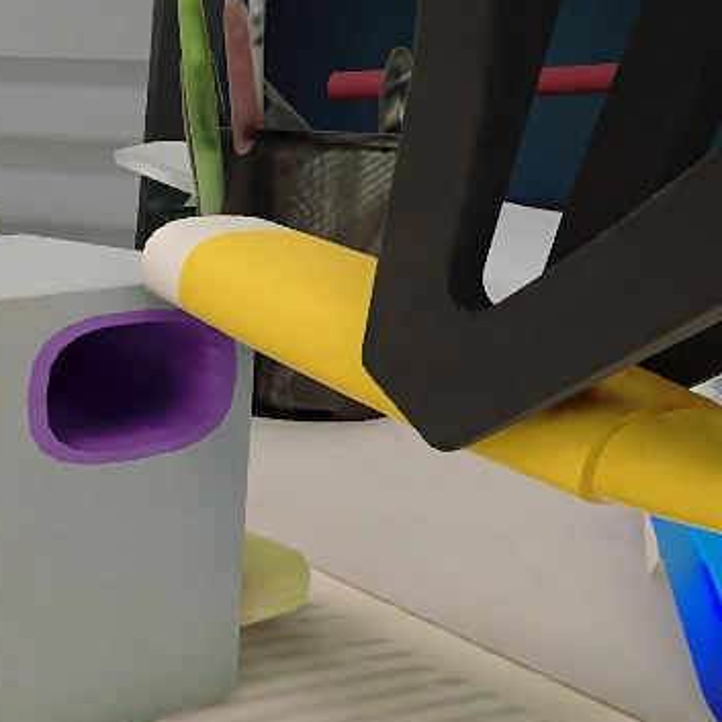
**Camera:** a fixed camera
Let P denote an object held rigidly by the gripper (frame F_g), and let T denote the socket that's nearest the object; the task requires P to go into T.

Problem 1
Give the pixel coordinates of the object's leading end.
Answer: (207, 254)
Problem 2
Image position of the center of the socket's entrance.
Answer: (139, 386)
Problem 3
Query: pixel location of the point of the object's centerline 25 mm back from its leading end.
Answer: (339, 312)
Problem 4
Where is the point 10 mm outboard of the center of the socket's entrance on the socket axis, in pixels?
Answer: (191, 399)
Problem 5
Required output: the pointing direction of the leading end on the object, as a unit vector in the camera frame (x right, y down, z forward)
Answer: [-0.58, -0.40, 0.71]
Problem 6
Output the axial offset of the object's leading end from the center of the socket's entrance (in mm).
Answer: 1.4
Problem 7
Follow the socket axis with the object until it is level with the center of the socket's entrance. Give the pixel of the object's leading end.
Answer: (199, 253)
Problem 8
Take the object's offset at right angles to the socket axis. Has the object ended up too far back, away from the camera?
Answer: Yes
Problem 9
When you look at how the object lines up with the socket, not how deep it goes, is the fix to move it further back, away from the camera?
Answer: No
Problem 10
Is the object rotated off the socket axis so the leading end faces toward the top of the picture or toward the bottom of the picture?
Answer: Up
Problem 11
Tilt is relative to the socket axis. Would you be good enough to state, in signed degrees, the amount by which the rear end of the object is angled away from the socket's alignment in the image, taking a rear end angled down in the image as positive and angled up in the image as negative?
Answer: +11°
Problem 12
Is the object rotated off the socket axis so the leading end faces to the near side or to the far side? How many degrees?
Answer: 2 degrees to the far side
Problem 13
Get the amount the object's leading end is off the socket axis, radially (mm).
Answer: 20.3
